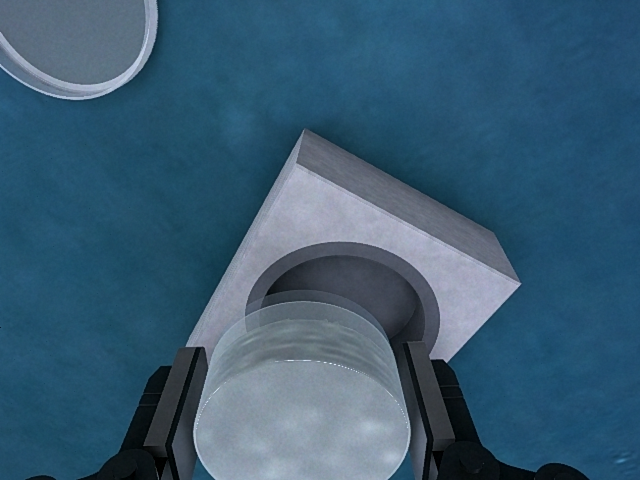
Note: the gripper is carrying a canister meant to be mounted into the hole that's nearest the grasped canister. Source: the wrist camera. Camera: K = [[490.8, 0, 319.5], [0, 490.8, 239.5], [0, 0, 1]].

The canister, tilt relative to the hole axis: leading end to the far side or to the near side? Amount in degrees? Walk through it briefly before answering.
If it were straight, the canister would be seen about 44° from end-on
It's seen about 41° from end-on
Its rear end leans 44 - 41 = 3° to the near side, so its leading end points to the far side
So: 3° to the far side
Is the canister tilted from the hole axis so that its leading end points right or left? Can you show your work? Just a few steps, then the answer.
Leading end at (303, 363)
30 mm back along its center line: (302, 441)
If it were straight, that would be at (294, 444)
The difference has a component of 7.5 px right
At about 3.79 px/mm, that's 7.5 / 3.79 = 2.0 mm
Its rear end leans asin(2.0 / 30) = 4° that way, so its leading end points left
So: left
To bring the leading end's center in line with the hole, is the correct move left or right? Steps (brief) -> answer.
Leading end at (303, 363), hole at (341, 325)
Gap along the axis ≈ 18.8 mm
Pushed straight in, it lands at (307, 325)
Its miss has a component of 33.6 px left
Scale that way ≈ 2.86 px/mm
Offset = 33.6 / 2.86 = 11.7 mm
So: right
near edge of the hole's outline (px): (347, 255)
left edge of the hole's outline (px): (259, 320)
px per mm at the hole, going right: 2.9
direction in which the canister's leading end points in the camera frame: [-0.02, -0.46, 0.89]
